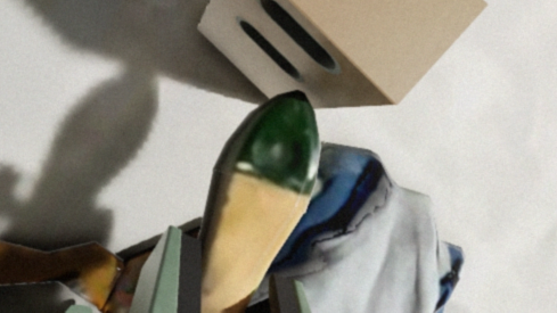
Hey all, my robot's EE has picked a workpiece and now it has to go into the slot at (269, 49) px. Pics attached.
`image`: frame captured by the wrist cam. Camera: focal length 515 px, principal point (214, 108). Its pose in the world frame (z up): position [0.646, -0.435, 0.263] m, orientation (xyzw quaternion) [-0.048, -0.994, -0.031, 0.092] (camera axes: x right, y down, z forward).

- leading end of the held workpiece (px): (300, 92)
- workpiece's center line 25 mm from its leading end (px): (275, 151)
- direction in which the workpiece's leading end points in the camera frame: [0.41, -0.89, 0.22]
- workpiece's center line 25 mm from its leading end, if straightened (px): (255, 139)
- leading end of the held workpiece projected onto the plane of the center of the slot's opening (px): (304, 87)
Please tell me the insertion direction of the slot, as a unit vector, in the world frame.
[-0.76, -0.65, 0.00]
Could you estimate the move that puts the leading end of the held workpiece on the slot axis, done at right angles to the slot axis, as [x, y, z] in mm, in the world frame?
[13.1, -15.3, 1.4]
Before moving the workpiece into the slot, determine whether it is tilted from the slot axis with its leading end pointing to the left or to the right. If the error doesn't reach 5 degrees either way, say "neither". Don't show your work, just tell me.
left
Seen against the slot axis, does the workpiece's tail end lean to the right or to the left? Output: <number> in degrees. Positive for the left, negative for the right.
-19
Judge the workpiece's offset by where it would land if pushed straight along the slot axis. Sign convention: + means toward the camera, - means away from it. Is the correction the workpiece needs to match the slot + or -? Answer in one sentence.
The correction is +.
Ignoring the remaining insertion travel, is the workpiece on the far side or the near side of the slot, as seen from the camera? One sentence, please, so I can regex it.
It is on the far side.
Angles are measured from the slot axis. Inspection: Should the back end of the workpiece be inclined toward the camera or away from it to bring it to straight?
The back end should be inclined 7° away from the camera.
